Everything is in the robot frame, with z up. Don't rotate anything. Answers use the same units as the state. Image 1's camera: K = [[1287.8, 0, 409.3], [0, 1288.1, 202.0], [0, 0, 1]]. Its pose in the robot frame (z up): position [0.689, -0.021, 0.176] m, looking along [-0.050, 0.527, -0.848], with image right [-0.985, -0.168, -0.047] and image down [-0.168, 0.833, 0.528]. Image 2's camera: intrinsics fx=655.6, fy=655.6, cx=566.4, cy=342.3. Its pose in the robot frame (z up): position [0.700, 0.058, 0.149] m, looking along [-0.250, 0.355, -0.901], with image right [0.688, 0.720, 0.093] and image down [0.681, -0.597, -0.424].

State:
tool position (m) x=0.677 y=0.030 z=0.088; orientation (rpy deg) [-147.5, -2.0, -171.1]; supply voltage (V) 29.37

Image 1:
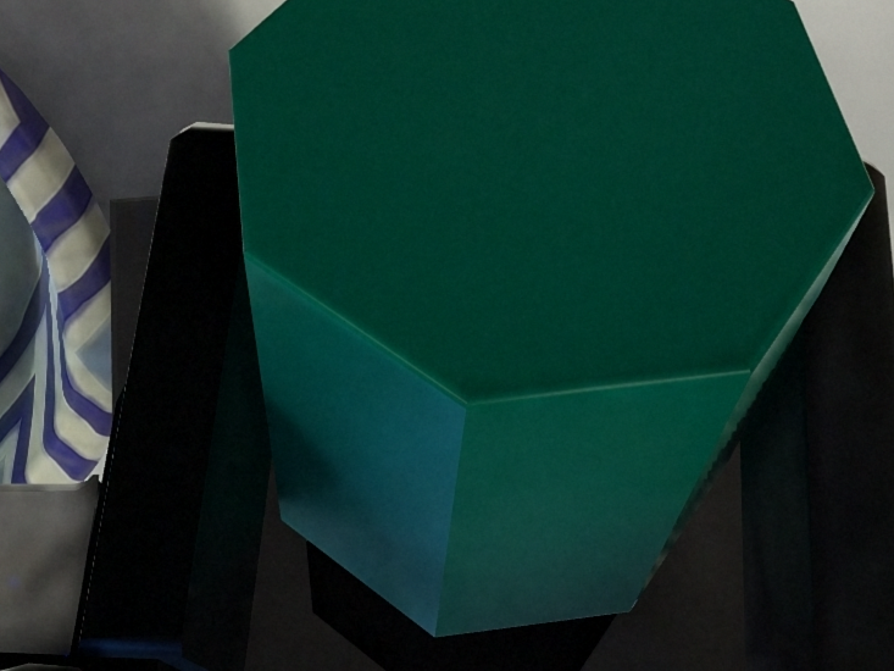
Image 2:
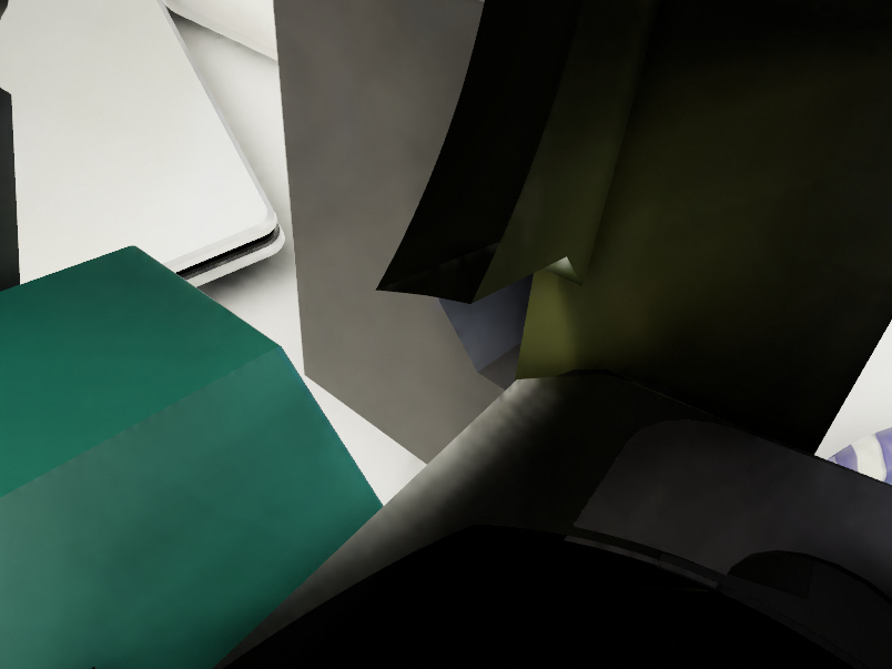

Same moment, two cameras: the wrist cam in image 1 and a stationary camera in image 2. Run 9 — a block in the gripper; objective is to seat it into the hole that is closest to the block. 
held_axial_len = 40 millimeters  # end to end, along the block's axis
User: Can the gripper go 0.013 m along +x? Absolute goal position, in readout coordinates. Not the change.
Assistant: x=0.690 y=0.030 z=0.088
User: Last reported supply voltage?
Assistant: 29.37 V
